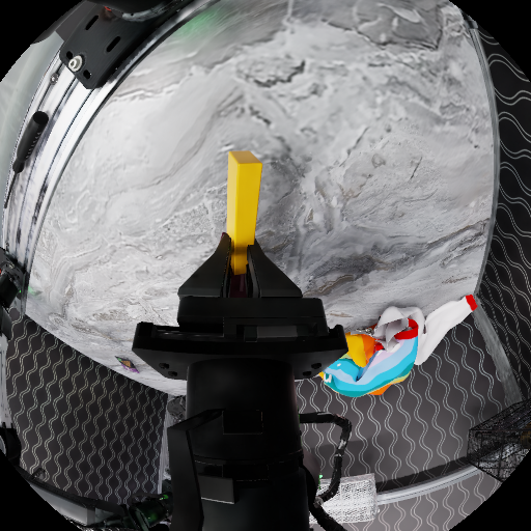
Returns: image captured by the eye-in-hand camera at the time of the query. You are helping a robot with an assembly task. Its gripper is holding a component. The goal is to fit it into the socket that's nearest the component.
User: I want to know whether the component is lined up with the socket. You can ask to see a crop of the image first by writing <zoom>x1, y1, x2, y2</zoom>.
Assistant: <zoom>150, 120, 350, 320</zoom>
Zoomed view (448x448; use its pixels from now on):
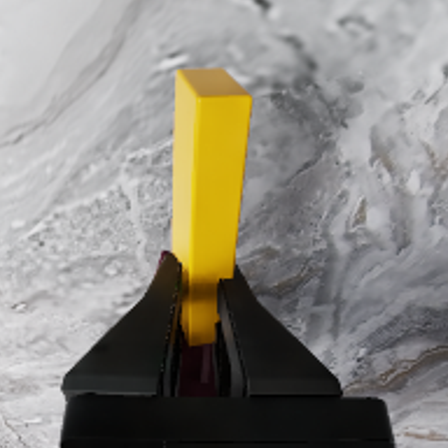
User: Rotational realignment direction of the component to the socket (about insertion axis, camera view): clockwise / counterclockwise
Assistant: clockwise
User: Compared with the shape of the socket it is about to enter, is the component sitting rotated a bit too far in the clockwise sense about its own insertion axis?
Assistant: No
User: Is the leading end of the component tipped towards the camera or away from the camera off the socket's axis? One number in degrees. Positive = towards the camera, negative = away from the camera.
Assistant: -4
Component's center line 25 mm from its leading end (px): (201, 264)
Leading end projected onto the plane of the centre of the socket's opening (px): (187, 344)
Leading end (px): (198, 318)
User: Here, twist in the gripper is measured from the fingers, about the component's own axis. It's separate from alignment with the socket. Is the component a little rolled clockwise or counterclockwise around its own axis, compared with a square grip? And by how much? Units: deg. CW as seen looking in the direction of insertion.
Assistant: 15° counterclockwise
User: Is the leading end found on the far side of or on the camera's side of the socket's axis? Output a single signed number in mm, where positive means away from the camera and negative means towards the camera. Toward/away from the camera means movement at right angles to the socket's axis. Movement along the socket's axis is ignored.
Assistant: 1
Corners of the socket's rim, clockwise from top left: (167, 311), (212, 323), (207, 383), (157, 371)
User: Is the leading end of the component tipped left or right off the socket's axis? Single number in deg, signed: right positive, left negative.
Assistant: 15
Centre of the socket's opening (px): (186, 345)
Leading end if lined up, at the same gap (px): (197, 319)
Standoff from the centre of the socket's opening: 15 mm
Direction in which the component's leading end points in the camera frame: [-0.11, 0.71, 0.70]
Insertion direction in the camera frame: [-0.37, 0.68, 0.64]
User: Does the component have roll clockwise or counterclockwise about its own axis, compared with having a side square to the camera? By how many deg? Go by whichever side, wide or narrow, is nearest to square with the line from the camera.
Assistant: 16° counterclockwise
